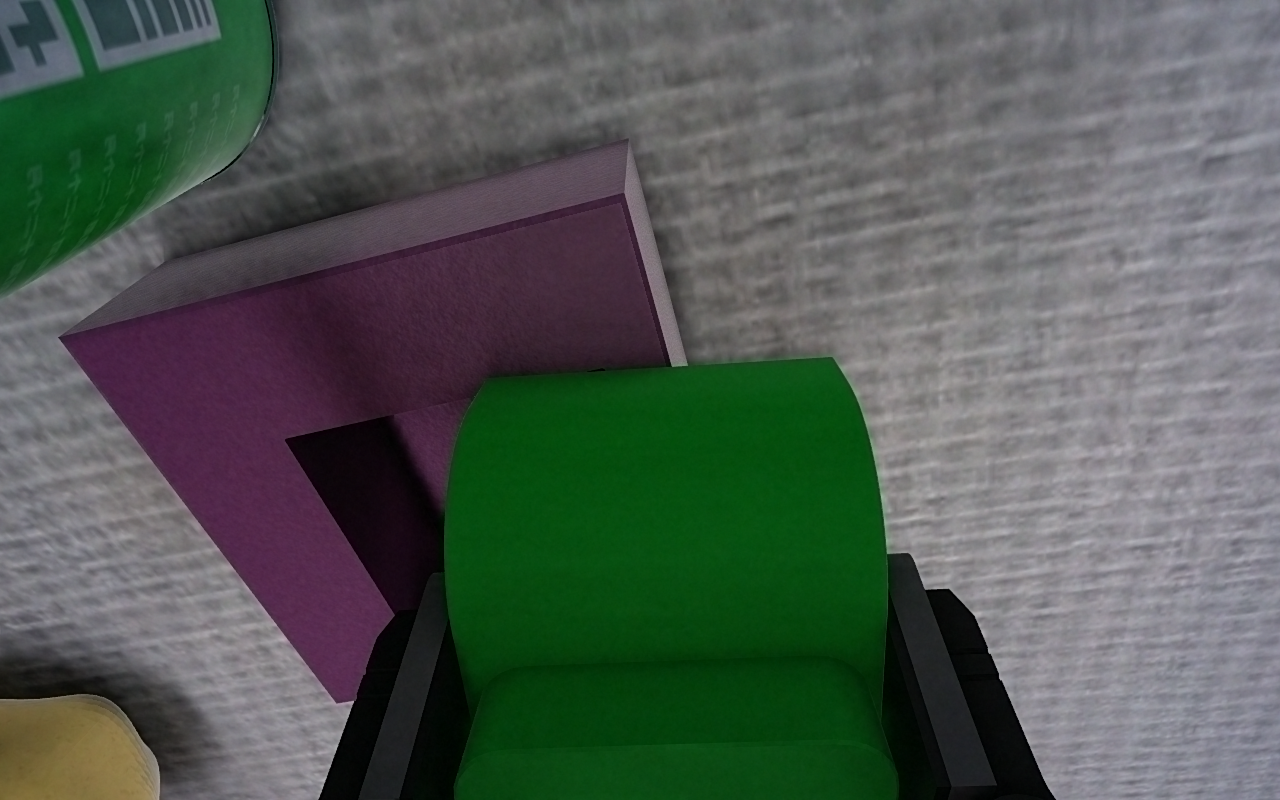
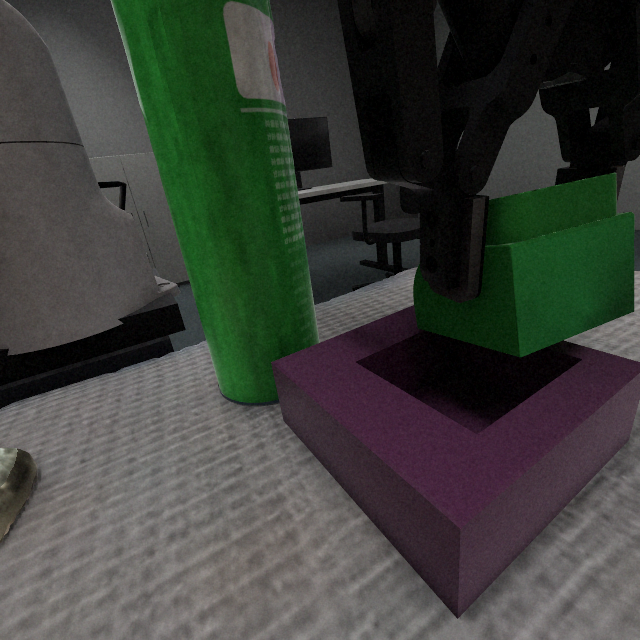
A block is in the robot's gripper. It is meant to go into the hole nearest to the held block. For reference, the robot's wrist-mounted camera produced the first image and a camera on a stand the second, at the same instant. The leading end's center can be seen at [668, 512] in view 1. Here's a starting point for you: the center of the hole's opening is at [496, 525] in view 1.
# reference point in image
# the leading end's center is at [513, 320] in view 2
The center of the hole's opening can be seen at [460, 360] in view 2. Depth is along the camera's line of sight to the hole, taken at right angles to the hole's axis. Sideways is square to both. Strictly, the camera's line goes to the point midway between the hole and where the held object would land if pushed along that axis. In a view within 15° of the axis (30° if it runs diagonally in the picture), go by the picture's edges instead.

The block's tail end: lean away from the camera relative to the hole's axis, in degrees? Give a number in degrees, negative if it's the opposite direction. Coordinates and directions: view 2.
6
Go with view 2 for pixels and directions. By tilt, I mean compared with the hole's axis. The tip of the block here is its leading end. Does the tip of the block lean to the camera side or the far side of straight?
It leans to the camera side, by 6°.
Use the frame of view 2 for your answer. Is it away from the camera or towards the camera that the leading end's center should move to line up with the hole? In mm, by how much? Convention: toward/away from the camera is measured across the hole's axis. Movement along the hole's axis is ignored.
towards, 29.5 mm
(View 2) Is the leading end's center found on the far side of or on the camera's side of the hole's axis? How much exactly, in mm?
far side, 29.5 mm
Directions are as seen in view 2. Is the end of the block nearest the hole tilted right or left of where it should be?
right
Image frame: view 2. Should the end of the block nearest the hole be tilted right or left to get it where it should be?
left
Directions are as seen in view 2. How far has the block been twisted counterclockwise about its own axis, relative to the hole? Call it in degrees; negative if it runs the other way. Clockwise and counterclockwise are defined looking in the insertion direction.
-10
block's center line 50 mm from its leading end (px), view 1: [668, 718]
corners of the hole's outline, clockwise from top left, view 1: [283, 439], [604, 367], [680, 599], [414, 646]
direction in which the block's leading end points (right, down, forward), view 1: [0.03, -0.39, 0.92]
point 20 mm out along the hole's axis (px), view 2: [461, 315]
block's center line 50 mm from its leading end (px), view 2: [503, 205]
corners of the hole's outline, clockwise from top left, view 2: [355, 362], [451, 318], [582, 359], [477, 434]
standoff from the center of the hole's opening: 5.8 mm
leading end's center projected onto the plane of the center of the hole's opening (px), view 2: [512, 332]
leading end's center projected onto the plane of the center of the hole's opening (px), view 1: [667, 492]
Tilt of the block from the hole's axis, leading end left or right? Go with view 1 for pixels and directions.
right
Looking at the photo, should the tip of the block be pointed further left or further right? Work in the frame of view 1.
It should be pointed further left.
